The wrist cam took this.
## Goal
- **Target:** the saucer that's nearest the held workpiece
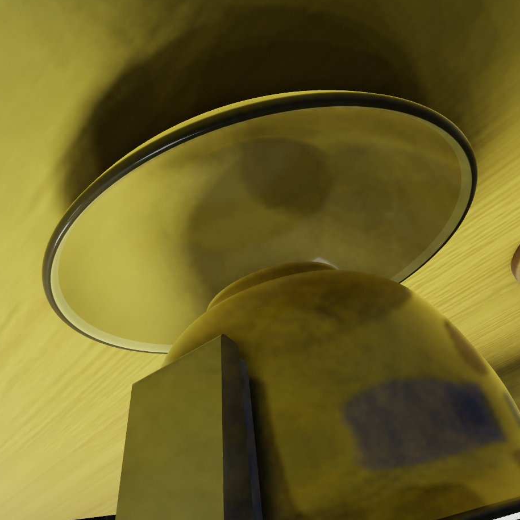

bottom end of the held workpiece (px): [274, 299]
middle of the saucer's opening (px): [268, 261]
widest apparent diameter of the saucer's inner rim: 427 px
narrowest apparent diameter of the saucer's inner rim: 212 px
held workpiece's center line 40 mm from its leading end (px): [331, 476]
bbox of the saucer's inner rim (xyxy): [56, 109, 469, 350]
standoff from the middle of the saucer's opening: 3.6 mm
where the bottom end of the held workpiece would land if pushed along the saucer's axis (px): [270, 286]
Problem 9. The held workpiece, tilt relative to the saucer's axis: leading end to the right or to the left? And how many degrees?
0 degrees
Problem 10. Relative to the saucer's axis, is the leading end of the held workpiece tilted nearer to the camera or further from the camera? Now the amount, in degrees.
0 degrees
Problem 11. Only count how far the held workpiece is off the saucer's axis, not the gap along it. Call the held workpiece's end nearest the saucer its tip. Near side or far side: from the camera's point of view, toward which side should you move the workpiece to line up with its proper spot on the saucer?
Near side
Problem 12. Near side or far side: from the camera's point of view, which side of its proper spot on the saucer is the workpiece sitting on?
Far side
